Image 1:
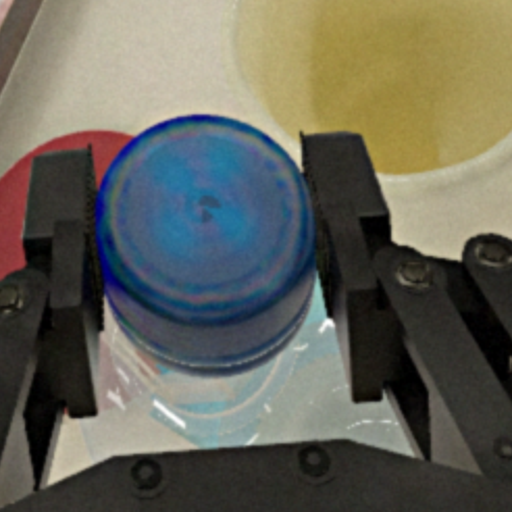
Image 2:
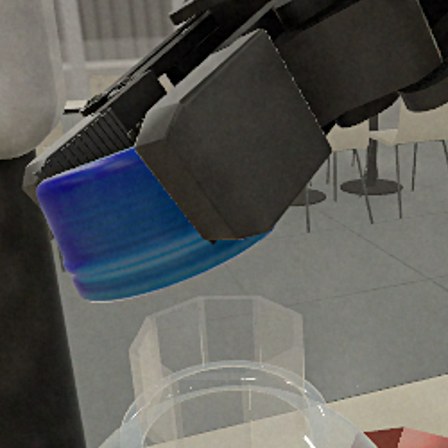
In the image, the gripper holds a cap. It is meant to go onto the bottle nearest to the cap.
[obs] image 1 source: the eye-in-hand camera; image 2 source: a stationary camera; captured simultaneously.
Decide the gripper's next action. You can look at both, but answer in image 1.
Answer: Tilt the cap's rear end 14° left and 10° down in the image, pivoting on its leading end. Shift the cap 8 mm left. Then push it straight on.
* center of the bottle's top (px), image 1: (175, 295)
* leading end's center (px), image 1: (207, 267)
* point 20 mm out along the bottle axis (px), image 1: (135, 255)
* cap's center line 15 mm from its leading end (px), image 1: (203, 214)
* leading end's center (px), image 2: (180, 253)
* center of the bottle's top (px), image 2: (219, 331)
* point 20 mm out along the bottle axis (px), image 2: (209, 199)
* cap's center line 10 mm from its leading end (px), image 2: (155, 192)
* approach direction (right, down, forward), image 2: [0.05, 0.95, 0.32]
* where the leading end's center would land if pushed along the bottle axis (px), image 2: (186, 314)
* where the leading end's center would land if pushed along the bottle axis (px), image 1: (225, 287)
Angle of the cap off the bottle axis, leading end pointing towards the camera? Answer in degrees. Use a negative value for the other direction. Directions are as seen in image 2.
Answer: 6
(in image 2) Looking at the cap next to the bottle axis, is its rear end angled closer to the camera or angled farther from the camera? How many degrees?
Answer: farther, 6°
